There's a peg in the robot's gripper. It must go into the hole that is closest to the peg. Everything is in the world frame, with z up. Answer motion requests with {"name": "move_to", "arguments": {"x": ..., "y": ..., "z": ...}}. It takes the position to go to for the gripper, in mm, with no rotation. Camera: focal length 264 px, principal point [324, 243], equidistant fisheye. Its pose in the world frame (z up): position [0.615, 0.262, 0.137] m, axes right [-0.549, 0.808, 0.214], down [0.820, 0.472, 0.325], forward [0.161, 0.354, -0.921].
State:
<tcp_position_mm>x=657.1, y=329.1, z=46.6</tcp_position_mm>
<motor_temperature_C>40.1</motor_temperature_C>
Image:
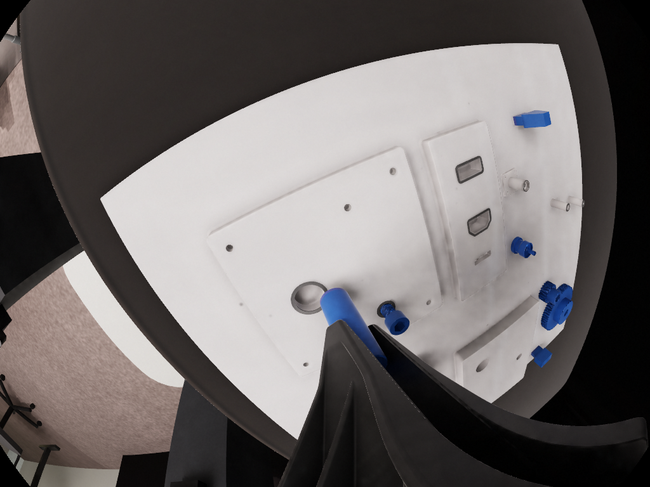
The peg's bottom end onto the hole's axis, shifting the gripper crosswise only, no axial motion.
{"name": "move_to", "arguments": {"x": 665.4, "y": 320.5, "z": 46.6}}
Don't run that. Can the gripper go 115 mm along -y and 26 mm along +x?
{"name": "move_to", "arguments": {"x": 683.1, "y": 214.1, "z": 46.6}}
